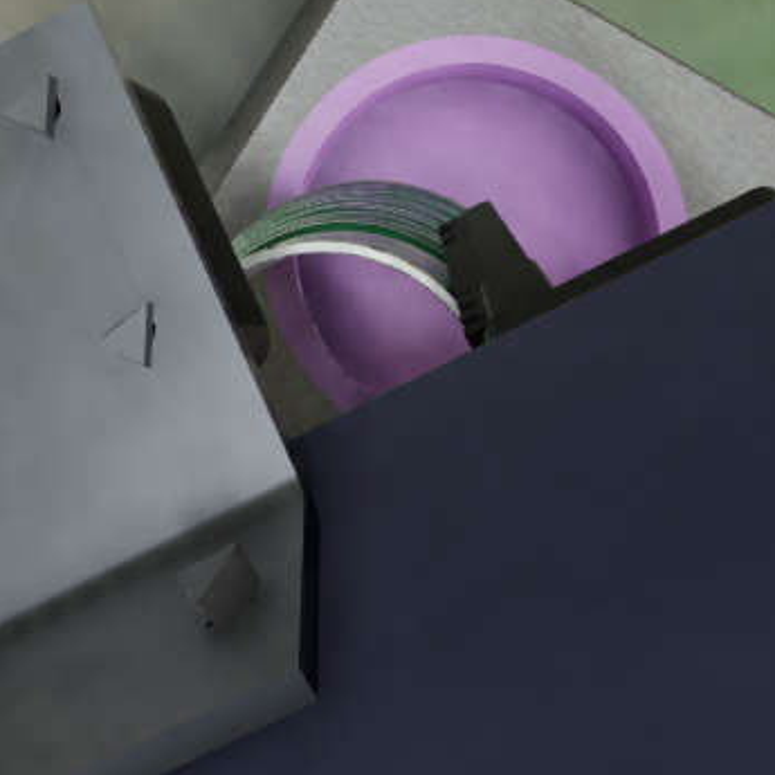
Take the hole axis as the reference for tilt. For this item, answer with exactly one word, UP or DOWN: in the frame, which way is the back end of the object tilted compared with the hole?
DOWN

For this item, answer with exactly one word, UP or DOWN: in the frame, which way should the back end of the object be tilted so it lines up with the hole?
UP

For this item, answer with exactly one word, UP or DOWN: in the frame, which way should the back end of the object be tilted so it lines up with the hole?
UP

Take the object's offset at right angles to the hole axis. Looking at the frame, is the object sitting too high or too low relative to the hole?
Too low

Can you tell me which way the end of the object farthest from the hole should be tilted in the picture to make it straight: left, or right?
Right

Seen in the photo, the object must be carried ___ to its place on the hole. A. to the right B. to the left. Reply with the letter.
A
